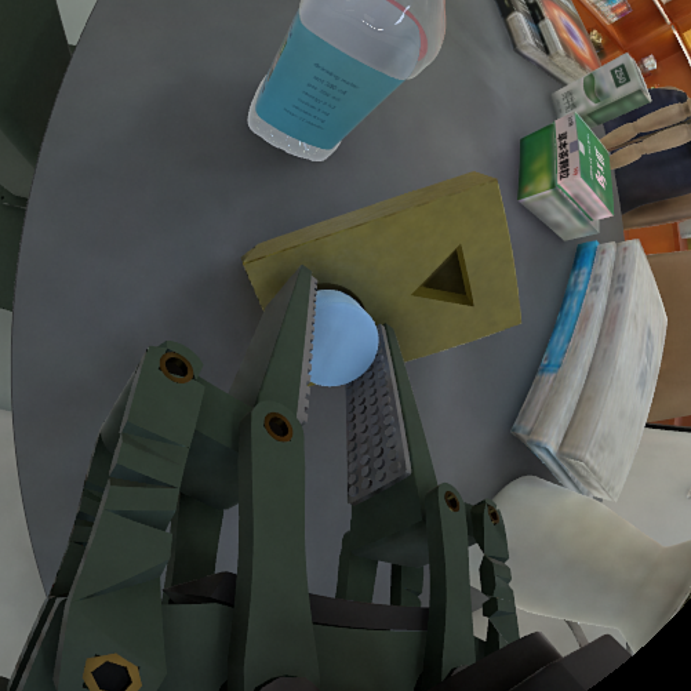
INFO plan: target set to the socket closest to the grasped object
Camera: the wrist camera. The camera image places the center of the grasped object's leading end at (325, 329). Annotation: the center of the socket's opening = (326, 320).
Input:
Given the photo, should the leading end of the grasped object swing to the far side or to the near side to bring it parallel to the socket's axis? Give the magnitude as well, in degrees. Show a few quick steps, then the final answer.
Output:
Leading end at (325, 329)
10 mm back along its center line: (330, 338)
If it were straight, that would be at (323, 343)
The difference has a component of 5.0 px to the near side
At about 2.37 px/mm, that's 5.0 / 2.37 = 2.1 mm
Its back end leans asin(2.1 / 10) = 12° that way, so its leading end points to the far side
Final answer: Near side, 12°
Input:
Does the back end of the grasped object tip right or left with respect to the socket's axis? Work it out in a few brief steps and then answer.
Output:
Leading end at (325, 329)
10 mm back along its center line: (330, 338)
If it were straight, that would be at (323, 343)
The difference has a component of 6.7 px right
At about 2.8 px/mm, that's 6.7 / 2.8 = 2.4 mm
Its back end leans asin(2.4 / 10) = 14° that way, so its leading end points left
Final answer: Right
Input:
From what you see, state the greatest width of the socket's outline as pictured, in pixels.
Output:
80 px
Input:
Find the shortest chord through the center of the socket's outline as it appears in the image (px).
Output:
70 px
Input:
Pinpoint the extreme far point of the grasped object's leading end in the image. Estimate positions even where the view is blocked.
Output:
(321, 366)
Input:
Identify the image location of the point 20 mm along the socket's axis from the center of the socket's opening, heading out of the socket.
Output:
(322, 347)
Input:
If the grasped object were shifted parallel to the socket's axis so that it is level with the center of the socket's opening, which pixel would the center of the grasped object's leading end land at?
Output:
(326, 320)
